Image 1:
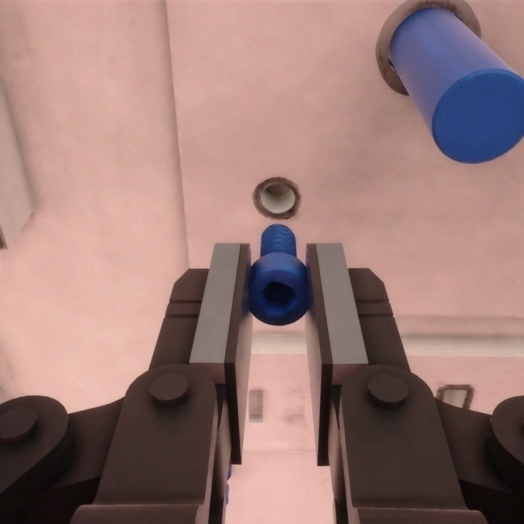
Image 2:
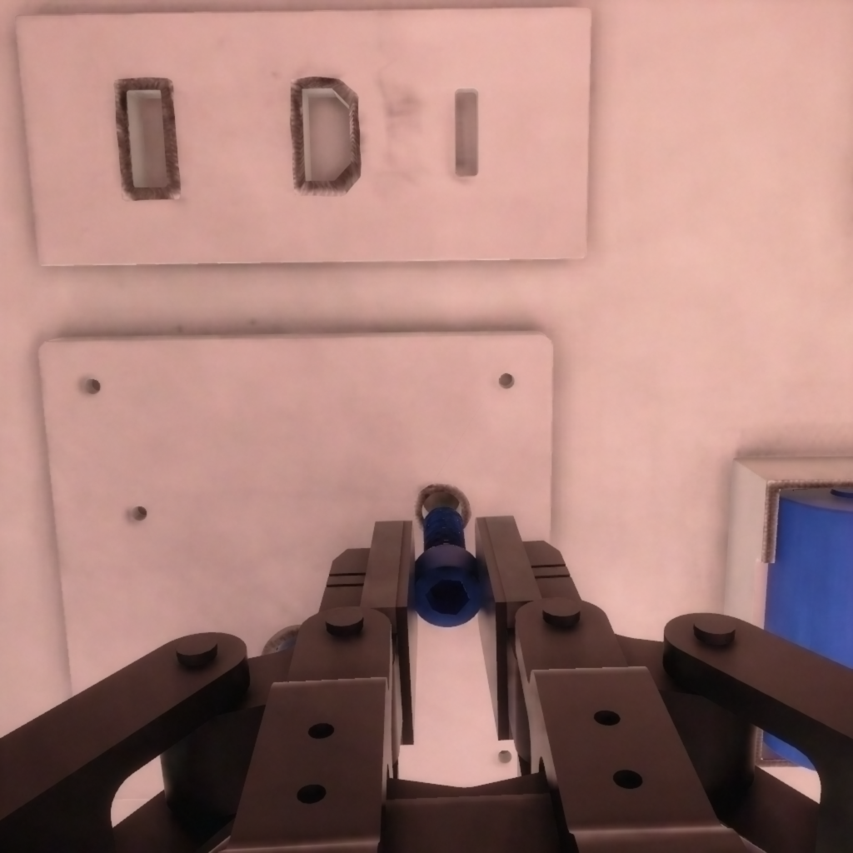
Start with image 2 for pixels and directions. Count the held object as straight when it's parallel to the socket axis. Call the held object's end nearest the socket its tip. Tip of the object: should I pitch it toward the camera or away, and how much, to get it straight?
Away, 10°

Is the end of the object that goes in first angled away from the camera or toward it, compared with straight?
toward

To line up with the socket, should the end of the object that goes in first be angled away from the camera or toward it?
away

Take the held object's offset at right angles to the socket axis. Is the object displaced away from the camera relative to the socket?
No

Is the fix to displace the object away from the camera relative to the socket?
Yes
